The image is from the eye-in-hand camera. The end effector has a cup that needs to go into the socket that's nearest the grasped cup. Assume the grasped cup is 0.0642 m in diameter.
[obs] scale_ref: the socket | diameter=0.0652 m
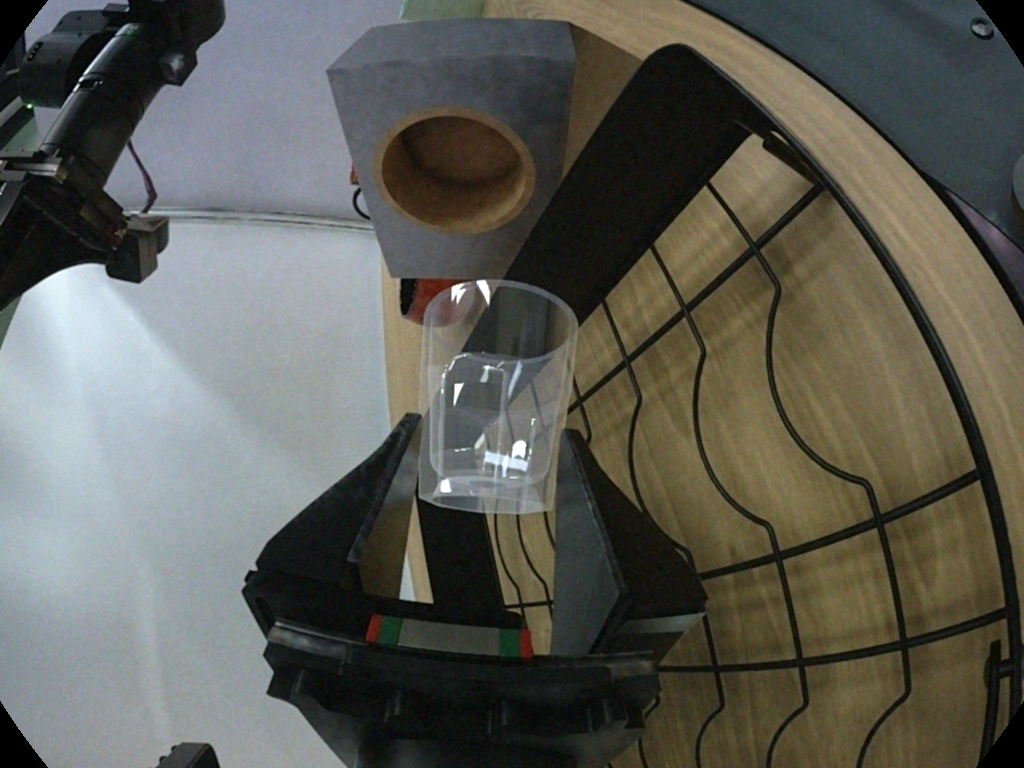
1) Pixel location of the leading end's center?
[500, 328]
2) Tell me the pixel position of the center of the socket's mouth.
[452, 177]
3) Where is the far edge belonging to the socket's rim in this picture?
[448, 227]
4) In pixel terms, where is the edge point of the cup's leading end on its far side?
[491, 362]
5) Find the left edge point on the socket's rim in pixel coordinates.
[381, 171]
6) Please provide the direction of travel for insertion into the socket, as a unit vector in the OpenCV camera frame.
[0.05, -0.90, 0.42]
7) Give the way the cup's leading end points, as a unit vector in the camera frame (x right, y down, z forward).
[0.06, -0.91, 0.41]
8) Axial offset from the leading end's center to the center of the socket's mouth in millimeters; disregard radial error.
60 mm
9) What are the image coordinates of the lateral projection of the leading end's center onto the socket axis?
[428, 277]
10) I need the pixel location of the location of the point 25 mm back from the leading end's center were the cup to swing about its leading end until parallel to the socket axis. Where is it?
[496, 382]
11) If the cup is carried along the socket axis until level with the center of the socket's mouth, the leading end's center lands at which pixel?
[508, 228]
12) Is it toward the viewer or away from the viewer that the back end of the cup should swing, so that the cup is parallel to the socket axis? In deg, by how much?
1° toward
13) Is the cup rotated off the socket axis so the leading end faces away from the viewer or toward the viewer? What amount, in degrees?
1° toward
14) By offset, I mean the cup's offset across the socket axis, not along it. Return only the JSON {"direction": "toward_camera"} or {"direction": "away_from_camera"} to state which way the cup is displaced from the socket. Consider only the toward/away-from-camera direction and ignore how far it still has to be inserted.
{"direction": "away_from_camera"}
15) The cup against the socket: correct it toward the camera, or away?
toward the camera
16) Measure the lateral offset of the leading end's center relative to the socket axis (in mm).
41
